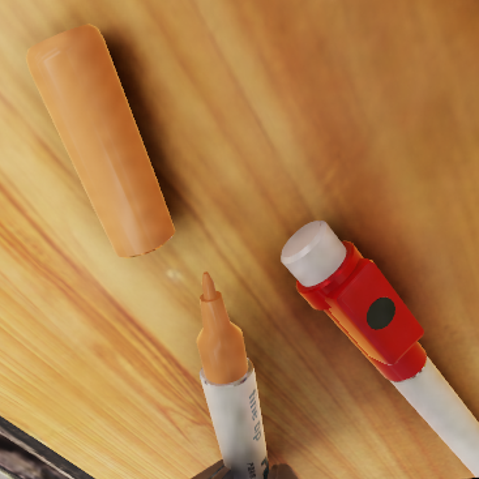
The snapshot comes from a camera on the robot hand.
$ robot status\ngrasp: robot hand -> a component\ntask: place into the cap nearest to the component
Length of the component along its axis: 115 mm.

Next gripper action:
Swing the component's tail end 6° right, pivoting on its leading end. Shift the component 8.8 mm left and 8.2 mm farther from the camera. Then guide it straight in.
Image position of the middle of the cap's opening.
(145, 242)
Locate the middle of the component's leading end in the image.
(205, 273)
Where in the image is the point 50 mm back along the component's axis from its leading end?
(241, 440)
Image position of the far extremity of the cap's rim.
(143, 233)
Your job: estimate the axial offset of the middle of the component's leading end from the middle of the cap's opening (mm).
6.7 mm
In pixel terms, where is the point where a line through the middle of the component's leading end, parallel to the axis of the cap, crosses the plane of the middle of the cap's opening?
(194, 240)
